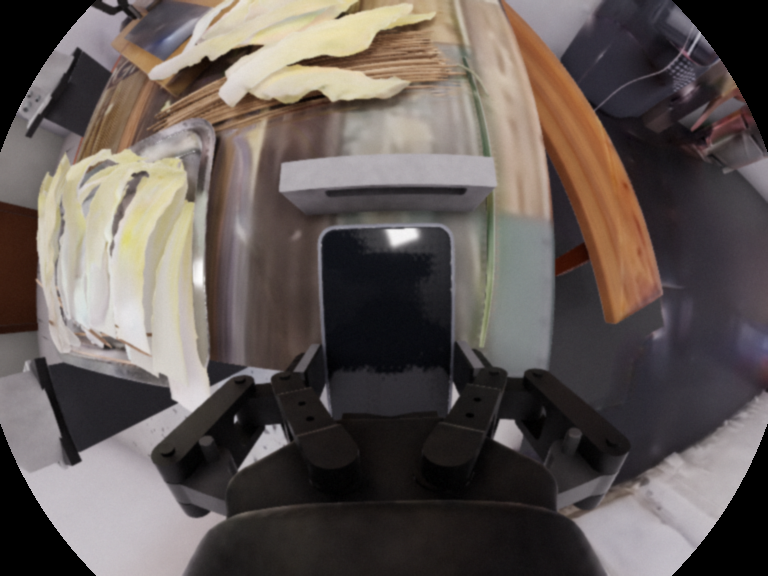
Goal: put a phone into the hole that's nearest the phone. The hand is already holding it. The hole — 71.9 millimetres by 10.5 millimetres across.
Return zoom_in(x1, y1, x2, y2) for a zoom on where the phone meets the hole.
zoom_in(200, 120, 570, 490)
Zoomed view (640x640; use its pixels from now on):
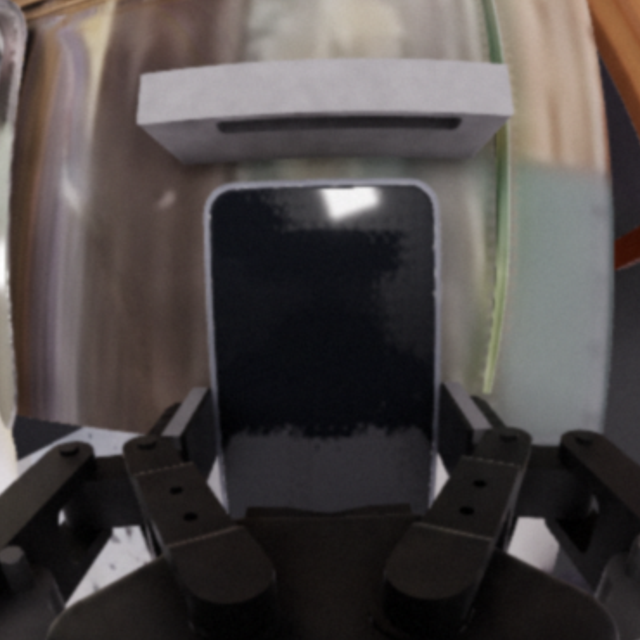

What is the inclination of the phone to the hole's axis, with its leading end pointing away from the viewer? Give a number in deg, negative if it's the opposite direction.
-5

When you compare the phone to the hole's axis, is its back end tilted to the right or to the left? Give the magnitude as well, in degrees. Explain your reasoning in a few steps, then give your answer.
Leading end at (321, 180)
50 mm back along its center line: (324, 347)
If it were straight, that would be at (324, 349)
The difference has a component of 0.5 px to the right
At about 3.37 px/mm, that's 0.5 / 3.37 = 0.1 mm
Its back end leans asin(0.1 / 50) = 0° that way
=> 0 degrees

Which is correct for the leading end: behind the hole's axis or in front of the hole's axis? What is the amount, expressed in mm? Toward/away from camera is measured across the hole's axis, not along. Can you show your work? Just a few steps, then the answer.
Leading end at (321, 180), hole at (338, 122)
Gap along the axis ≈ 15.6 mm
Pushed straight in, it lands at (320, 131)
Its miss has a component of 8.0 px away from the viewer
Scale that way ≈ 1.14 px/mm
Offset = 8.0 / 1.14 = 7.0 mm
=> 7.0 mm behind

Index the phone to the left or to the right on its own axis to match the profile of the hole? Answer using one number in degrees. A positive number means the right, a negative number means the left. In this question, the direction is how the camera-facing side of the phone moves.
-2

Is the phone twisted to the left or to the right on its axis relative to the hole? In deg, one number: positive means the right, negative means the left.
2

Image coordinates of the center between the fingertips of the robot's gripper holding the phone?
(326, 414)

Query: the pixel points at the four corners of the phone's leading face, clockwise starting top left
(216, 181), (425, 177), (420, 181), (222, 185)

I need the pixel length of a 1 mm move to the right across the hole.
3.4

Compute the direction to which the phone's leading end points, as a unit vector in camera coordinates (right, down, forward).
[-0.02, -1.00, -0.07]

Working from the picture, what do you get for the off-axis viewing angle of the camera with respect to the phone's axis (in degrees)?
81

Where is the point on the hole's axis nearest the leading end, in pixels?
(340, 174)
